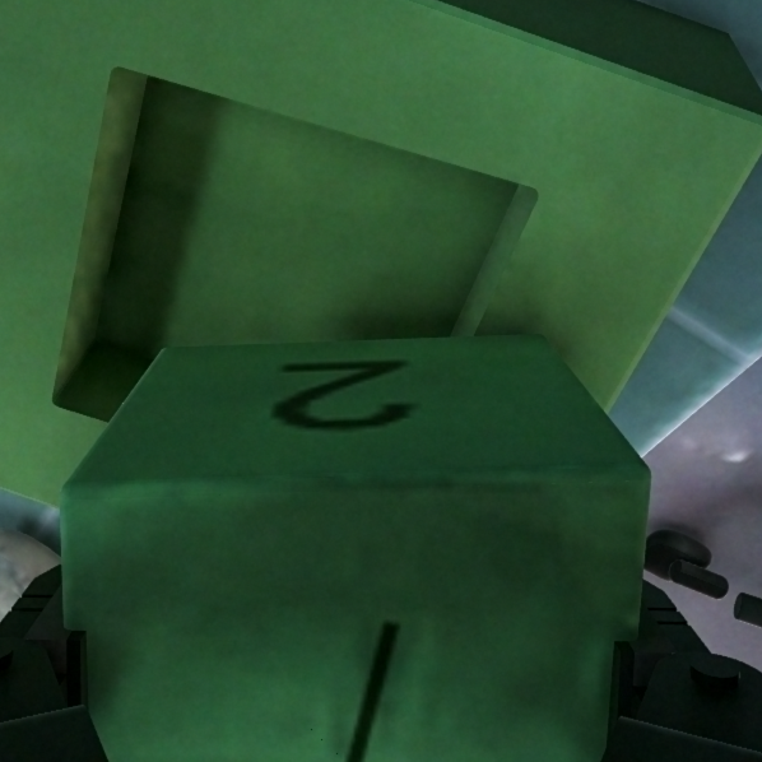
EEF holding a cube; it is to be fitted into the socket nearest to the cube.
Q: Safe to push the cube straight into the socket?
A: Not yet. Tilt the cube's back end 3° left and 22° to the far side, pivoting on its leading end. Twist it 17° clockwise, as seen from its back end. Shift the cube 25.9 mm left and 28.1 mm to the near side. Then slide it straight in.
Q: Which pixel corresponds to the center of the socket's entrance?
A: (268, 309)
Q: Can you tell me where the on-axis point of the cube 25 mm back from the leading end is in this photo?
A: (348, 596)
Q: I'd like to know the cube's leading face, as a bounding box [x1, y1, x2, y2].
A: [160, 324, 545, 716]
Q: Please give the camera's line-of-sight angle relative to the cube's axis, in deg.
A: 25
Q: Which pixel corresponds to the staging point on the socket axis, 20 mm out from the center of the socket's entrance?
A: (240, 373)
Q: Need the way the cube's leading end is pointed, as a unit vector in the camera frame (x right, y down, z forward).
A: [0.00, -0.18, 0.98]
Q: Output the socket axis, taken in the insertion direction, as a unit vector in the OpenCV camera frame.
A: [0.16, -0.50, 0.85]
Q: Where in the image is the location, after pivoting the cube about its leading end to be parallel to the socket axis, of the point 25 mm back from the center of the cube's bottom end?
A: (323, 639)
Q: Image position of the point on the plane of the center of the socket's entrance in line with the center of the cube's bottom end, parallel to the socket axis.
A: (363, 461)
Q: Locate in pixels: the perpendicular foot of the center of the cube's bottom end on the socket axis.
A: (243, 367)
